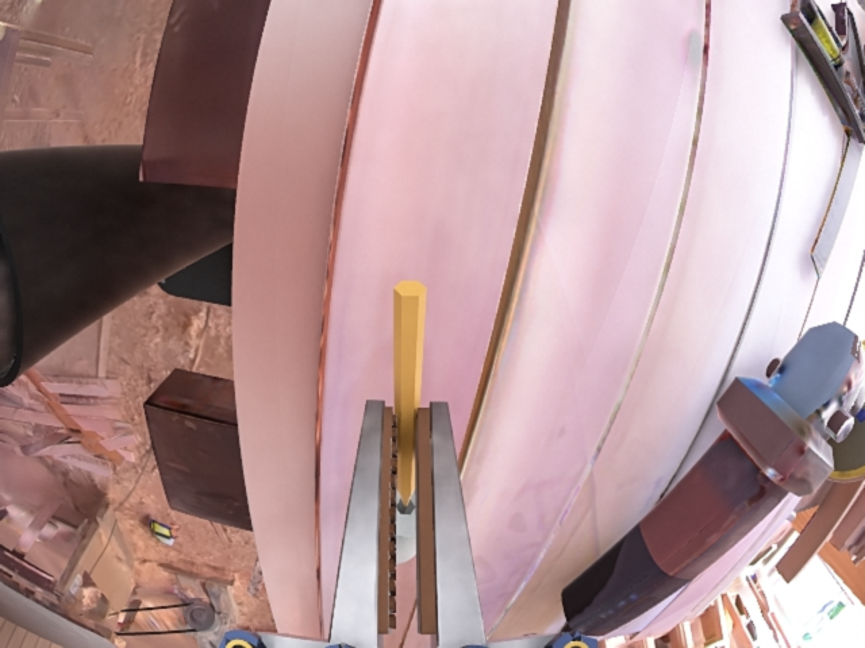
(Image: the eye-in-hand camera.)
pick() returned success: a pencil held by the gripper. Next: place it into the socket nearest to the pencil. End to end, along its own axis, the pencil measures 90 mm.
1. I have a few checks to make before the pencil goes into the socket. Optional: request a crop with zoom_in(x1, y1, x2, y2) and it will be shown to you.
zoom_in(350, 410, 490, 550)
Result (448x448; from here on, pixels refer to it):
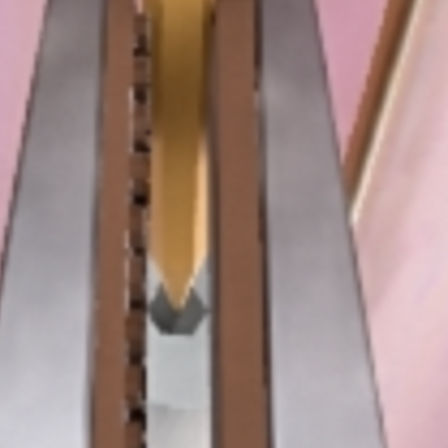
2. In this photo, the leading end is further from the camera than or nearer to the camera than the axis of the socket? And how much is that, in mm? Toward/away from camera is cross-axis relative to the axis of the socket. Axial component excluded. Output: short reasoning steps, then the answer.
Leading end at [176, 307], socket at [175, 309]
Gap along the axis ≈ 0.4 mm
Pushed straight in, it lands at [176, 308]
Its miss has a component of 0.7 px further from the camera
Scale that way ≈ 7.73 px/mm
Offset = 0.7 / 7.73 = 0.1 mm
Final answer: 0.1 mm further
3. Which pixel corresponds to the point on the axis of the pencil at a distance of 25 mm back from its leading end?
[178, 192]
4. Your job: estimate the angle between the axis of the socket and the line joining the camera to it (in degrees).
27
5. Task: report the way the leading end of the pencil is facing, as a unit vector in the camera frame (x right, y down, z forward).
[-0.06, 0.80, 0.60]
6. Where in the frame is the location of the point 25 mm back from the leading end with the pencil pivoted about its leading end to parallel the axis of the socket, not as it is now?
[219, 196]
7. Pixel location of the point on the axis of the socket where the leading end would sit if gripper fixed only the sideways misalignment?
[176, 307]
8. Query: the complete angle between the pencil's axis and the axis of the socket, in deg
9
